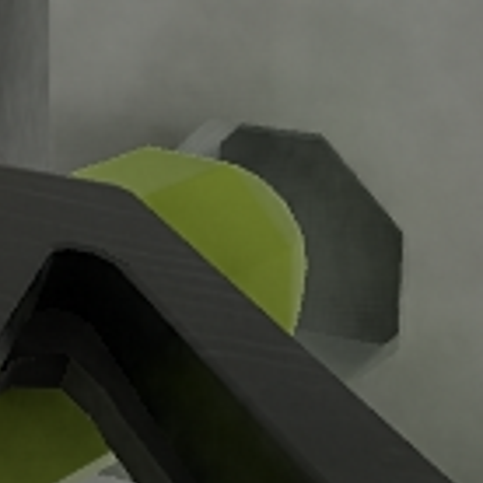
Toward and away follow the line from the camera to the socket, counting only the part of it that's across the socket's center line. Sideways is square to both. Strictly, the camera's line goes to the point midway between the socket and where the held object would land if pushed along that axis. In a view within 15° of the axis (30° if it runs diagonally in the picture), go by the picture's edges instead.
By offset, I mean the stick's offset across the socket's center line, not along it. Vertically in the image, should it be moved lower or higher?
Lower
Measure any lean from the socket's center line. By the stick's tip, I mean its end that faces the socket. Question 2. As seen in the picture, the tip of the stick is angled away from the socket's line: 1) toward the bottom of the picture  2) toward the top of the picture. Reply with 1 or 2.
1
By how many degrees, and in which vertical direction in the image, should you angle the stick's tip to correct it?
5° up
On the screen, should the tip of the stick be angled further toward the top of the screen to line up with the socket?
Yes
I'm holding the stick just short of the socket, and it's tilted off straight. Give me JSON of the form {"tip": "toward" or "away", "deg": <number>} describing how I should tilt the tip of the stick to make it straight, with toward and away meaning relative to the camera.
{"tip": "away", "deg": 7}
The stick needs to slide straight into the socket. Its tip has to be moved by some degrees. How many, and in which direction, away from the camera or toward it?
7 degrees, away from the camera.
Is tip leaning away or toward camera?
toward
